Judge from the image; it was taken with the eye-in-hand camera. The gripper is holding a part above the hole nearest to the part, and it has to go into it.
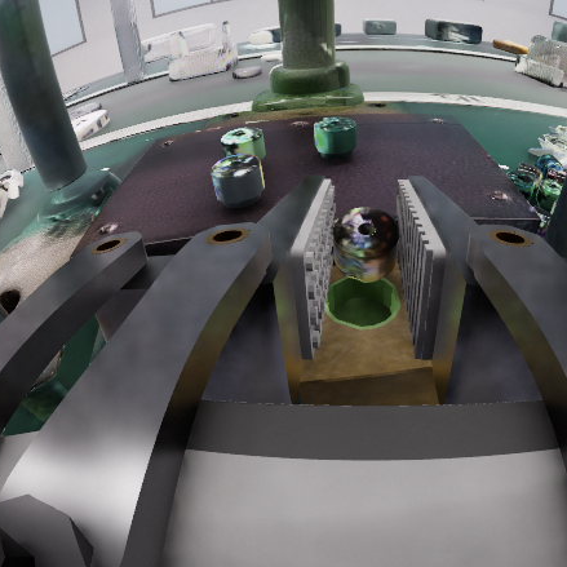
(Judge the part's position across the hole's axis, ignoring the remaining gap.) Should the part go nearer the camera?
Yes

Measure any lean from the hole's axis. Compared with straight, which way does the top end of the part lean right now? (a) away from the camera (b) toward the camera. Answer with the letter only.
b

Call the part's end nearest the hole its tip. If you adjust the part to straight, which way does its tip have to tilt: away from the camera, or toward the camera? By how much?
Toward the camera, 12 degrees

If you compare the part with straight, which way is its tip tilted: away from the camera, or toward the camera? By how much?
Away from the camera, 12 degrees

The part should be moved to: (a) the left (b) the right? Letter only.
a
